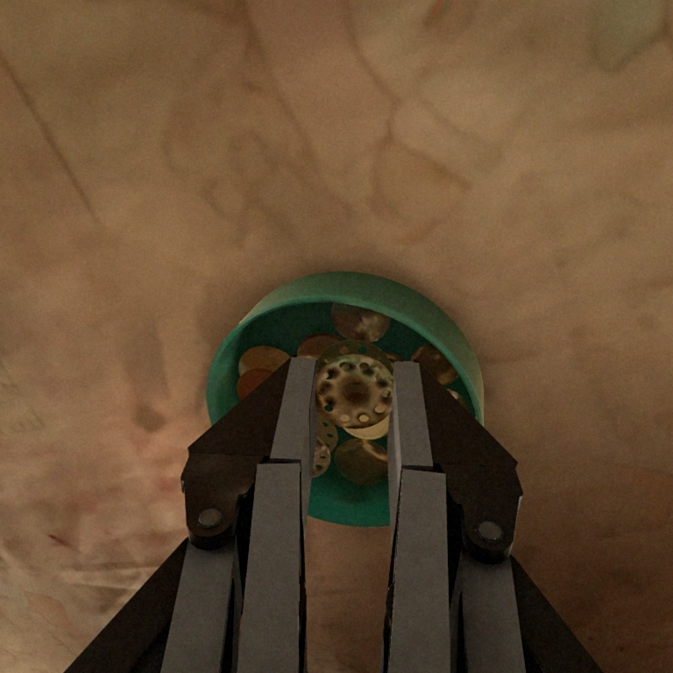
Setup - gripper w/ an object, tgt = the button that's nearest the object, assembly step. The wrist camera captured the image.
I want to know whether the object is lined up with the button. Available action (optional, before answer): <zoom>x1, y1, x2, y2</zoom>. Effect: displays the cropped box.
<zoom>290, 280, 470, 460</zoom>
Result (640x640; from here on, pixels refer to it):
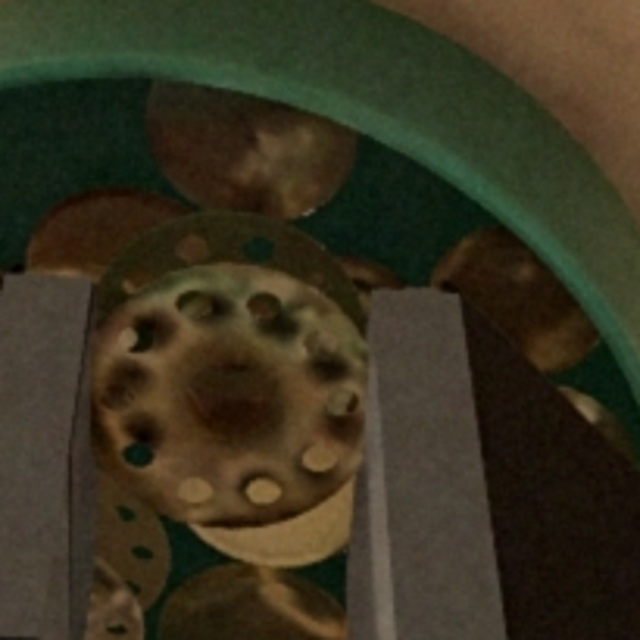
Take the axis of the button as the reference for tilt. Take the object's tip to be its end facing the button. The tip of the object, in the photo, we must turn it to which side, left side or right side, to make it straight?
right
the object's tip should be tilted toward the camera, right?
yes
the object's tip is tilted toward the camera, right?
no
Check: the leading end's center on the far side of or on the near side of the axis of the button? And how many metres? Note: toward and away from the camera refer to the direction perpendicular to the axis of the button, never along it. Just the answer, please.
0.0026 m to the far side
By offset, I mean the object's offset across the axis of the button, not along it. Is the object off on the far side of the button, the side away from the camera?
Yes
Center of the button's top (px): (246, 136)
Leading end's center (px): (226, 336)
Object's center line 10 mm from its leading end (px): (223, 398)
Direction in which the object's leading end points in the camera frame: [0.04, -0.37, 0.93]
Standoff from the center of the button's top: 0.0234 m
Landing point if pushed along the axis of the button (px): (285, 181)
